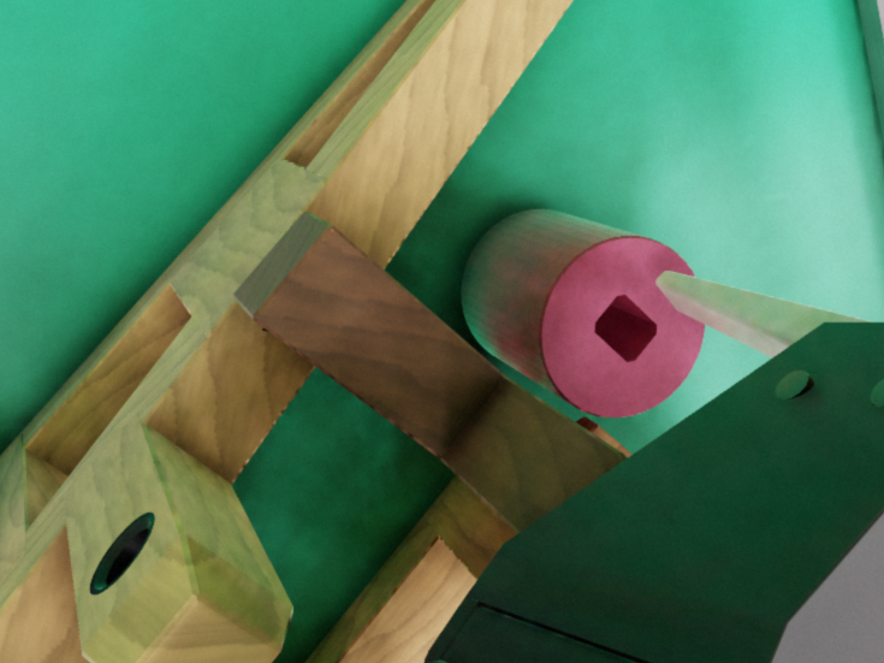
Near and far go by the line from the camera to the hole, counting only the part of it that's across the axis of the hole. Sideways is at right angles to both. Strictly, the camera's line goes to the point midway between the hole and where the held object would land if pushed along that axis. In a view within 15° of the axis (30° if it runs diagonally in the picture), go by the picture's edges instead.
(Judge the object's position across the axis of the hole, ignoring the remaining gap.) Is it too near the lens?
No
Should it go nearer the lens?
Yes
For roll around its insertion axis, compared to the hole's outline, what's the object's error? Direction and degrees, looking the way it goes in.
Clockwise 6.4°
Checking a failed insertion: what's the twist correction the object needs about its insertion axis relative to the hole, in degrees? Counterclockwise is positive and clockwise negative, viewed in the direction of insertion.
6.4°
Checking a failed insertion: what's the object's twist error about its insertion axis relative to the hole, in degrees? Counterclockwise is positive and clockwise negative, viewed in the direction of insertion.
-6.4°
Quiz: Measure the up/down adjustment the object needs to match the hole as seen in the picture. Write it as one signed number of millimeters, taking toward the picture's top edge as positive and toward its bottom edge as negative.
-8.3 mm
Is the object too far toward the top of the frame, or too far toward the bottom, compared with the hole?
Too far toward the top
